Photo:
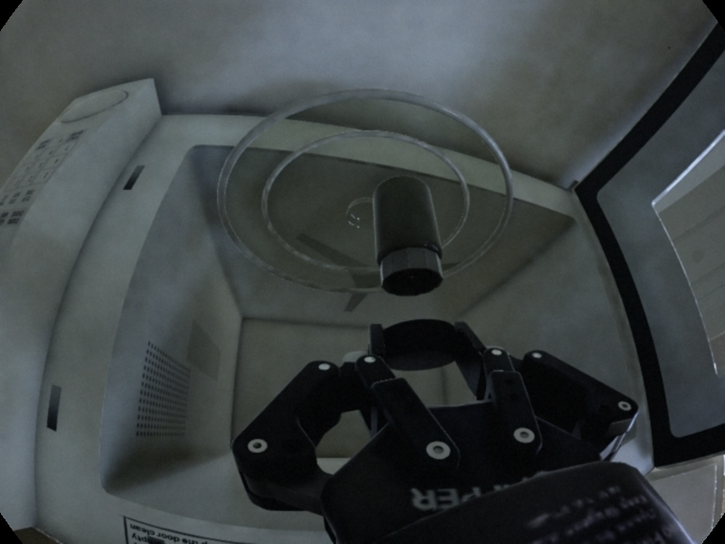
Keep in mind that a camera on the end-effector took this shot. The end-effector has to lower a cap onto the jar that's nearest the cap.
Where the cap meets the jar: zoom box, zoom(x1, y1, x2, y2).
zoom(340, 230, 480, 370)
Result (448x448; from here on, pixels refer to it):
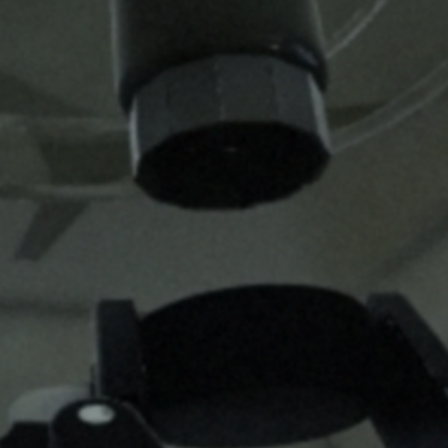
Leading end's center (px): [250, 328]
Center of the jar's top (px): [232, 169]
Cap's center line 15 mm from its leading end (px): [256, 410]
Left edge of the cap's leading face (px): [129, 339]
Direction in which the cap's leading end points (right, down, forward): [0.00, -0.84, 0.54]
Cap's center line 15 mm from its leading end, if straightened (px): [257, 411]
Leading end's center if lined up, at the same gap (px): [248, 324]
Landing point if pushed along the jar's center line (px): [235, 176]
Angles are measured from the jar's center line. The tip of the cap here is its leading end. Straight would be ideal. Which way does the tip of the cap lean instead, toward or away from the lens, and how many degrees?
Away from the lens, 3°
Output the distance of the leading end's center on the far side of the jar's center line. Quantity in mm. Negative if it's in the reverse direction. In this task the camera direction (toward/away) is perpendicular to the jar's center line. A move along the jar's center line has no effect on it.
3
